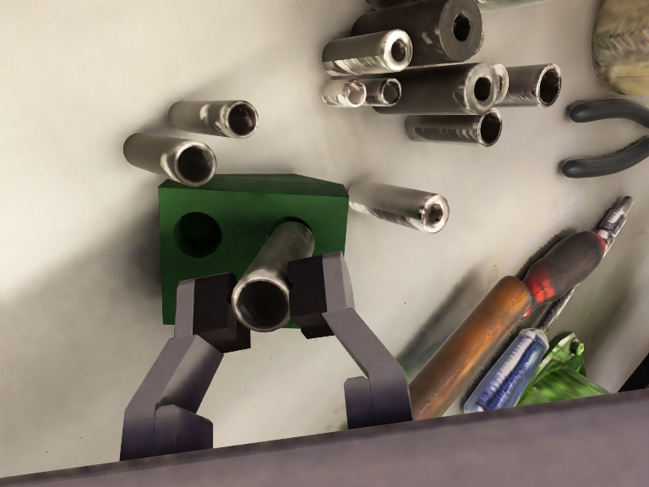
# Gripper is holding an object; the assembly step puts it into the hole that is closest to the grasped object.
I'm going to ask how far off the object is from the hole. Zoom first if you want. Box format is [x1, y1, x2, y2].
[230, 180, 380, 330]
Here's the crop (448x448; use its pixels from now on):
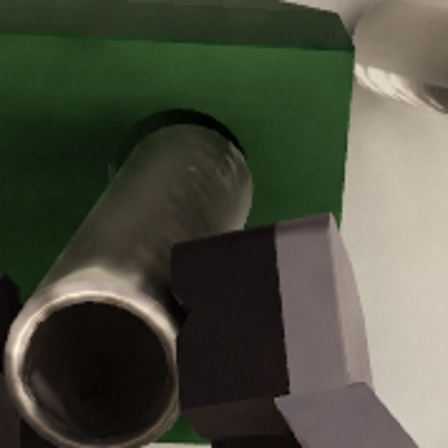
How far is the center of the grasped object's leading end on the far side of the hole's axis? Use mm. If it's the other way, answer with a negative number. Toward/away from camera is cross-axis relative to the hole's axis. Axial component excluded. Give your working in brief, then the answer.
Leading end at (187, 186), hole at (178, 177)
Gap along the axis ≈ 10.2 mm
Pushed straight in, it lands at (187, 163)
Its miss has a component of 13.7 px toward the camera
Scale that way ≈ 7.16 px/mm
Offset = 13.7 / 7.16 = 1.9 mm
=> -1.9
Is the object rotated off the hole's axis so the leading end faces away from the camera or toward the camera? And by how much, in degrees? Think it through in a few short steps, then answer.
Leading end at (187, 186)
50 mm back along its center line: (120, 322)
If it were straight, that would be at (189, 346)
The difference has a component of 22.2 px toward the camera
At about 9.69 px/mm, that's 22.2 / 9.69 = 2.3 mm
Its rear end leans asin(2.3 / 50) = 3° that way, so its leading end points away from the camera
=> Away, 3°
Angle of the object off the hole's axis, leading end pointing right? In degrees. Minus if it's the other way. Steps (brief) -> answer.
Leading end at (187, 186)
50 mm back along its center line: (120, 322)
If it were straight, that would be at (189, 346)
The difference has a component of 68.5 px left
At about 10.48 px/mm, that's 68.5 / 10.48 = 6.5 mm
Its rear end leans asin(6.5 / 50) = 7° that way, so its leading end points right
=> 7
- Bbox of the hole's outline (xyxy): [108, 108, 249, 243]
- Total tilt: 8°
